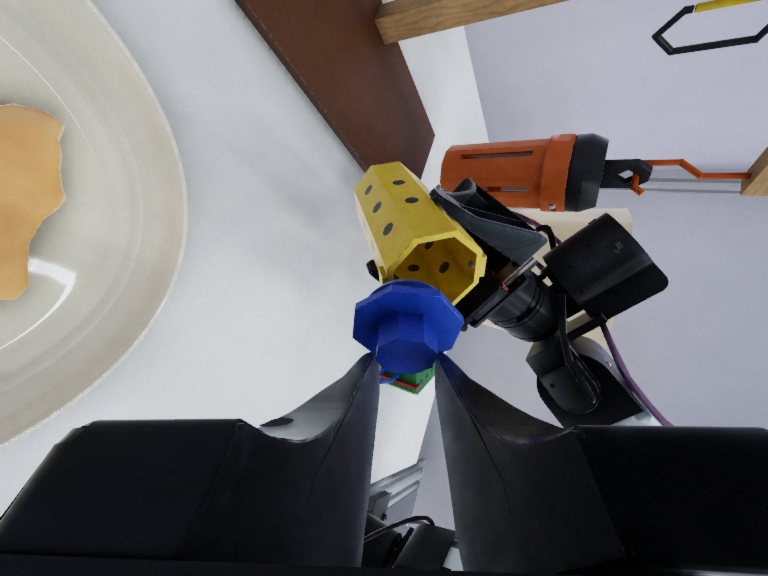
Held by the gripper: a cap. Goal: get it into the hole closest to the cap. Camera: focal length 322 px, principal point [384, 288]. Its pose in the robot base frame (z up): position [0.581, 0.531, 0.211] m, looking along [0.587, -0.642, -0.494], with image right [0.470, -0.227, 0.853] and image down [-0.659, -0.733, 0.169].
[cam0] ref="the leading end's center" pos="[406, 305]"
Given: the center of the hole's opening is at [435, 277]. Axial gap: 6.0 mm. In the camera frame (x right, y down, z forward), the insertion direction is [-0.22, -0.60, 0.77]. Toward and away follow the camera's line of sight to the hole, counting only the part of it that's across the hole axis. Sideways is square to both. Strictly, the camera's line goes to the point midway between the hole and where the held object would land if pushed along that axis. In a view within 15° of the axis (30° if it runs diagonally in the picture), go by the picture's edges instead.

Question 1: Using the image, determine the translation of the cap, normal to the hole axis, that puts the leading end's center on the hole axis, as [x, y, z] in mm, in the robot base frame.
[11.7, 5.7, 13.0]

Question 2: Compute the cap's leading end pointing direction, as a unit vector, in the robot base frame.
[0.90, 0.03, -0.43]

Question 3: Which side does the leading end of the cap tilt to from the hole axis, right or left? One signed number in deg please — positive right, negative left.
16

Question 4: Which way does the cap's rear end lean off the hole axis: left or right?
left

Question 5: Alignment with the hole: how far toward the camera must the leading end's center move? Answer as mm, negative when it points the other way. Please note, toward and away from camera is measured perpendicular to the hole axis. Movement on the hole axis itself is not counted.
2.3

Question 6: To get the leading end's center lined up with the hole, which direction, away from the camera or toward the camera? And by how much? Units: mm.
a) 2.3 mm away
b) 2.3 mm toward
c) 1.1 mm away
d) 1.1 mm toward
b

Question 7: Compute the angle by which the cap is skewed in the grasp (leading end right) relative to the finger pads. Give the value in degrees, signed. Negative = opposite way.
1
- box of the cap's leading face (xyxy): [367, 277, 444, 329]
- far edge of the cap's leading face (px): [418, 328]
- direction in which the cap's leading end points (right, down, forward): [0.05, -0.69, 0.72]
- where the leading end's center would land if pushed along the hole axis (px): [402, 297]
